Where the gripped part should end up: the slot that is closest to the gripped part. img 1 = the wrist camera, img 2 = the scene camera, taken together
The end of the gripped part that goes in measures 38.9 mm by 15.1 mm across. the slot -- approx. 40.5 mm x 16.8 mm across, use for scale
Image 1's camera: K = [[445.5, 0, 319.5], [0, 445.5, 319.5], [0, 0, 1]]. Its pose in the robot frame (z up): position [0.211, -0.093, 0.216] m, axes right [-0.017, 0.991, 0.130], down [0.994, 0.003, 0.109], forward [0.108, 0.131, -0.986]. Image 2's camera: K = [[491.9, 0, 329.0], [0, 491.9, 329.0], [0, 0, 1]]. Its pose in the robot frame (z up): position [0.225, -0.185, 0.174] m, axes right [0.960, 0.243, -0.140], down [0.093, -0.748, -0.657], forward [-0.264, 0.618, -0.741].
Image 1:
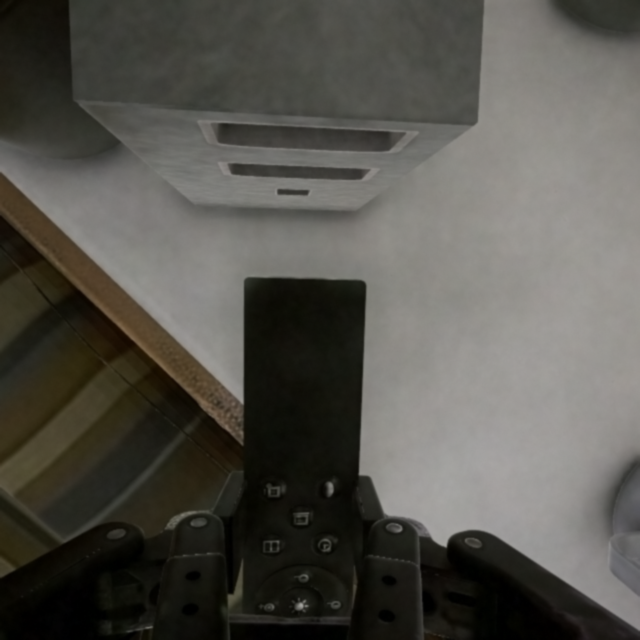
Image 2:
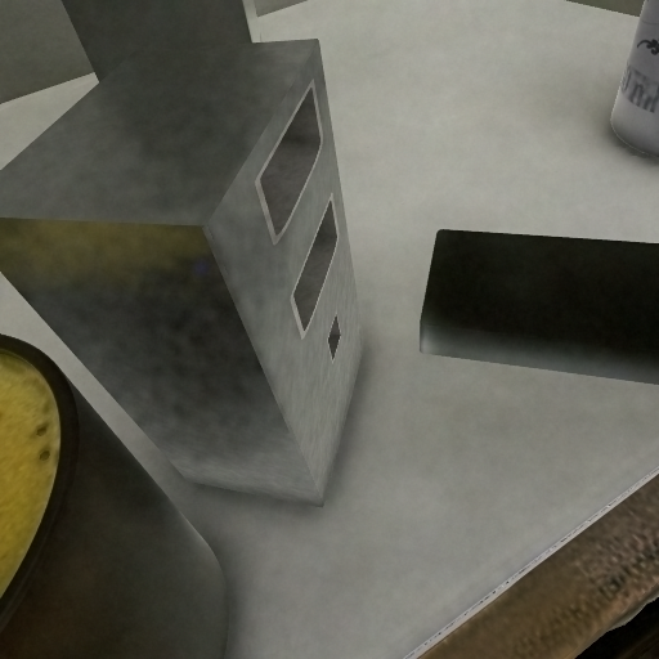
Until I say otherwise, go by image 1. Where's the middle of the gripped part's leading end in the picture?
(304, 277)
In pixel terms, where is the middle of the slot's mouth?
(298, 172)
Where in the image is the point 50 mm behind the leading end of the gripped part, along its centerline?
(301, 422)
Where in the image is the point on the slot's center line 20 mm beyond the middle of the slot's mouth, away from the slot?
(297, 240)
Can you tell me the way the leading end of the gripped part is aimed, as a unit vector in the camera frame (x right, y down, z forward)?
[0.03, -0.99, -0.14]
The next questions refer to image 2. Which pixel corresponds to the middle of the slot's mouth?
(318, 264)
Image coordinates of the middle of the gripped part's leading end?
(427, 289)
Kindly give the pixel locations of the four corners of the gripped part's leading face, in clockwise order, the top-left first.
(436, 227), (434, 263), (417, 357), (419, 324)
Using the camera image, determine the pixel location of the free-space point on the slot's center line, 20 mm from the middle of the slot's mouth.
(386, 268)
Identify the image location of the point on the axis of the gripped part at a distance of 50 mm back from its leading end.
(613, 309)
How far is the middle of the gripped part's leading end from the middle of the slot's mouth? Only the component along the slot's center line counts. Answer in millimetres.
31.3 mm
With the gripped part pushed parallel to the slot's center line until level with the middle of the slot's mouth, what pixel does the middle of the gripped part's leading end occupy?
(326, 282)
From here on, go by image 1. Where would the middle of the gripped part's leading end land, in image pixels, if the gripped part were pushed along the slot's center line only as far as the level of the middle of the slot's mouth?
(306, 180)
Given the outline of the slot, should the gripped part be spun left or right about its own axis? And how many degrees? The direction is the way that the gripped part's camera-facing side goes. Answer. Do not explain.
Right, 1°
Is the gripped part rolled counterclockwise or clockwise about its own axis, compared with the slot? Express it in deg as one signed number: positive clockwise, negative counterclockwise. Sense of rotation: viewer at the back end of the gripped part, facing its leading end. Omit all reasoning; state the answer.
-1
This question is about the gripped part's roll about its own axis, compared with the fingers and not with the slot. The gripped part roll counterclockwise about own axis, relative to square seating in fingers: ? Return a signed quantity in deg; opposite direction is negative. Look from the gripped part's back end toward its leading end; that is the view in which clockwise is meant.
-5
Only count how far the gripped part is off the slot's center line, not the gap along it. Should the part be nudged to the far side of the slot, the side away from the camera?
No
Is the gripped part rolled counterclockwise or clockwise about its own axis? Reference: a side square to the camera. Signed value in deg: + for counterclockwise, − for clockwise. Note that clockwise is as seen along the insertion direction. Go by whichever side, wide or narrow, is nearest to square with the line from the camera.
-3
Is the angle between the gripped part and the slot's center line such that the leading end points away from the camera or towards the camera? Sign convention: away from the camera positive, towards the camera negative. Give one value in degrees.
-2
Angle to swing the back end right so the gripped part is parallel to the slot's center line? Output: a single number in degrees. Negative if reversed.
+1
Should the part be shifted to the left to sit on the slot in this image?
Yes
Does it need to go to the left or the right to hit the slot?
left
